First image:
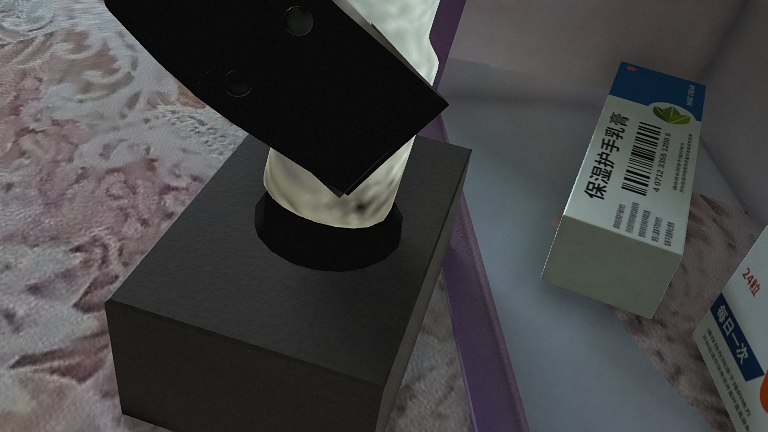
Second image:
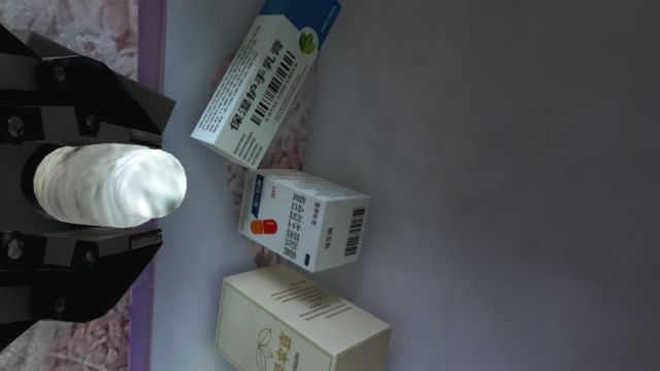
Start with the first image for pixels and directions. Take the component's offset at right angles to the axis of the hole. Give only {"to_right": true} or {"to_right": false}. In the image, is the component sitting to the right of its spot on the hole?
{"to_right": false}
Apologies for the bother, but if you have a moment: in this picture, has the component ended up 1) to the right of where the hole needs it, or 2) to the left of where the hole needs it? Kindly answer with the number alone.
2
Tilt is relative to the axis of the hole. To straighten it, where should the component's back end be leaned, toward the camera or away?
It should be leaned toward the camera.
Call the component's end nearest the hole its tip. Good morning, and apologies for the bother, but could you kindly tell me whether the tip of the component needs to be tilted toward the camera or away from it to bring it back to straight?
Away
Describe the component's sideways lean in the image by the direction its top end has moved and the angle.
Right, 10°
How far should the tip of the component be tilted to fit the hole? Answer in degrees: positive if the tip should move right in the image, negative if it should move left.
+10°
